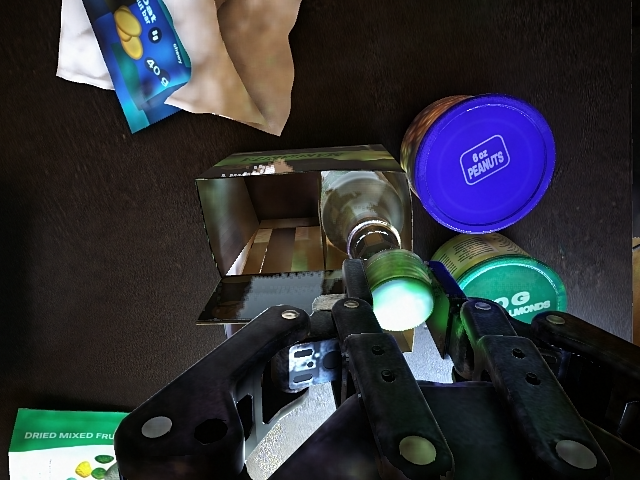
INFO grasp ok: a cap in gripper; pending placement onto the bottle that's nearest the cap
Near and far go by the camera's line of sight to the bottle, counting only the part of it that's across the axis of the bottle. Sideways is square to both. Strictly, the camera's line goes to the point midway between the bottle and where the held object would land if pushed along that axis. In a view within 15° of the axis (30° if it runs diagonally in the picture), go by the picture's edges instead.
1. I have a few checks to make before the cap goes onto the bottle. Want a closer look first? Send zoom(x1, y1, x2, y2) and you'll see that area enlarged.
zoom(320, 200, 450, 330)
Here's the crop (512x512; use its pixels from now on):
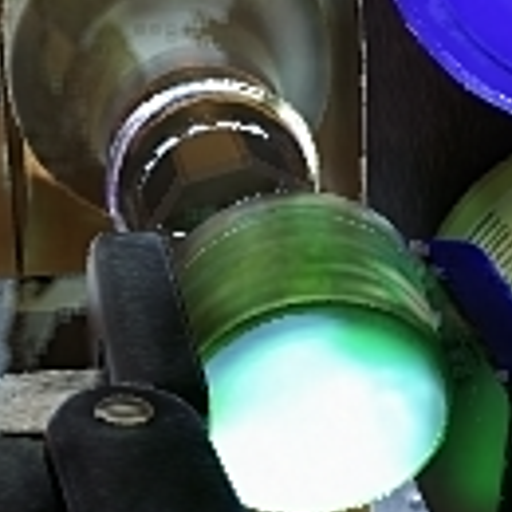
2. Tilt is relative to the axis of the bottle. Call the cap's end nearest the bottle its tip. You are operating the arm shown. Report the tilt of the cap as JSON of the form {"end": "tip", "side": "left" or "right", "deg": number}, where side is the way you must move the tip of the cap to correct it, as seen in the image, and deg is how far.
{"end": "tip", "side": "left", "deg": 5.7}
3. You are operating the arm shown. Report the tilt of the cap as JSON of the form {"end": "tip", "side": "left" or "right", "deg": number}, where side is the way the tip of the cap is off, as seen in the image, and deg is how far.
{"end": "tip", "side": "right", "deg": 5.7}
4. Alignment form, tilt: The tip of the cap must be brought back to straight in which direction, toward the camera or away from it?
The tip must be brought back 10.7° away from the camera.
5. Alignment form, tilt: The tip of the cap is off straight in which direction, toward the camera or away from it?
The tip is off straight by 10.7° toward the camera.
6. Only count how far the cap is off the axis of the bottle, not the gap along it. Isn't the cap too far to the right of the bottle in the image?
Yes
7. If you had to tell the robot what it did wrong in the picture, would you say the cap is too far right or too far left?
I'd say it's too far right.
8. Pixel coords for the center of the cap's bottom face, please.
(286, 297)
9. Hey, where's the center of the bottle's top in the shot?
(235, 243)
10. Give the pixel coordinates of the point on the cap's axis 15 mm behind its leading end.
(310, 395)
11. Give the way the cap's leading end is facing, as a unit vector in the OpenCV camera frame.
[0.00, -0.53, 0.85]
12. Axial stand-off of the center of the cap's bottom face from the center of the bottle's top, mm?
16.4 mm
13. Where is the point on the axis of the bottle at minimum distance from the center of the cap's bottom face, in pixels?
(260, 307)
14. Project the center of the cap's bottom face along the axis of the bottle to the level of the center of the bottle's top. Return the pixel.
(260, 234)
